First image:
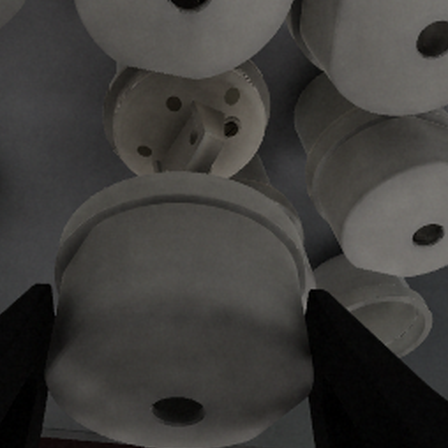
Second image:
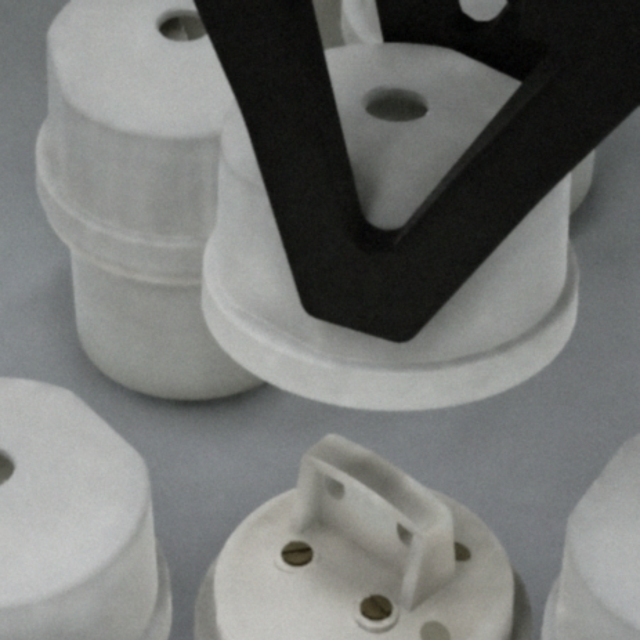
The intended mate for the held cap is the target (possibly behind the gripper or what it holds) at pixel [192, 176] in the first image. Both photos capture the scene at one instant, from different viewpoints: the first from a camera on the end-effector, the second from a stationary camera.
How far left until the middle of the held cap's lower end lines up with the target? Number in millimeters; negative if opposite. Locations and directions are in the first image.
-6.0

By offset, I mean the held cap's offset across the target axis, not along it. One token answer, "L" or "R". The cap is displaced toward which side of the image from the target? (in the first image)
L

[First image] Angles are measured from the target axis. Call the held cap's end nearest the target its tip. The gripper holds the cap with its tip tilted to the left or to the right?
The tip is tilted to the right.

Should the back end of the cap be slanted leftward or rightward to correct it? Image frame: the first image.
It should be slanted rightward.
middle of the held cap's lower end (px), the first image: [180, 262]
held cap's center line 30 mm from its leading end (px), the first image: [177, 404]
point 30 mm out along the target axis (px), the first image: [210, 271]
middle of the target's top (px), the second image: [376, 472]
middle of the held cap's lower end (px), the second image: [388, 300]
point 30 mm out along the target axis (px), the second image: [380, 312]
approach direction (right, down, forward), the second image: [0.04, 0.70, 0.71]
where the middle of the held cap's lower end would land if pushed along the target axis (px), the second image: [384, 443]
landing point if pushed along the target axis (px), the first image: [168, 178]
